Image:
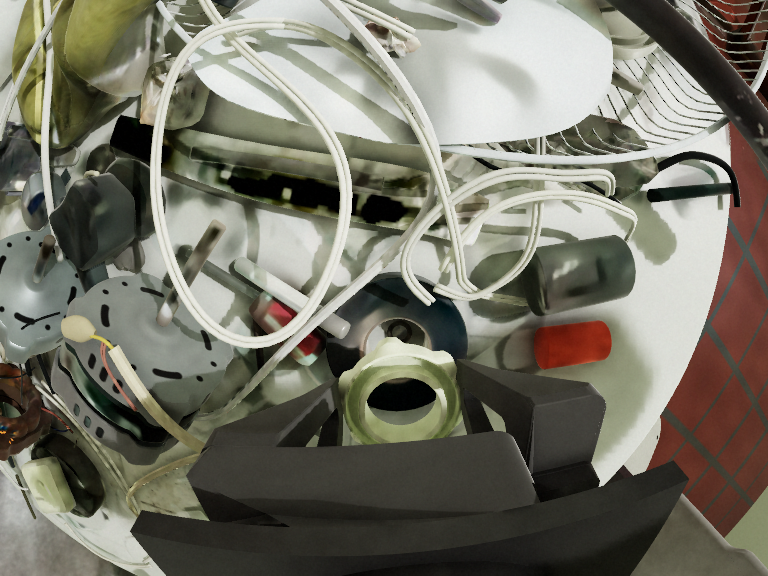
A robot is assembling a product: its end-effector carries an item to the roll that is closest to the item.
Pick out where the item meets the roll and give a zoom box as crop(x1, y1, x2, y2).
crop(240, 160, 560, 480)
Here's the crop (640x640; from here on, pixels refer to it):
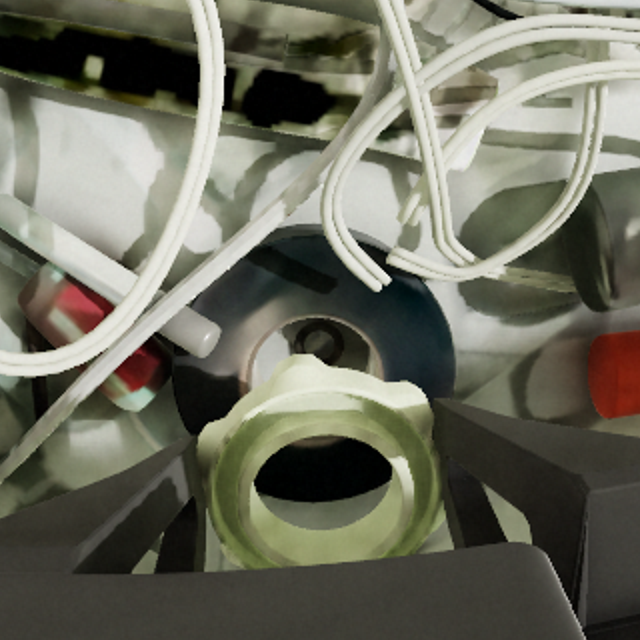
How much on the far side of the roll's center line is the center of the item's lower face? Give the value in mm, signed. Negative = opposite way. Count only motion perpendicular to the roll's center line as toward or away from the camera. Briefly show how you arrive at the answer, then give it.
Leading end at (322, 470), roll at (315, 378)
Gap along the axis ≈ 42.8 mm
Pushed straight on, it lands at (316, 397)
Its miss has a component of 18.5 px away from the camera
Scale that way ≈ 3.47 px/mm
Offset = 18.5 / 3.47 = 5.3 mm
Answer: 5.3
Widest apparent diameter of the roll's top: 287 px
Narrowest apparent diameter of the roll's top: 266 px
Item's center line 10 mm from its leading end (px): (324, 493)
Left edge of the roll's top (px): (171, 390)
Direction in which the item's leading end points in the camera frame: [0.00, -0.20, 0.98]
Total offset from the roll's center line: 5.3 mm
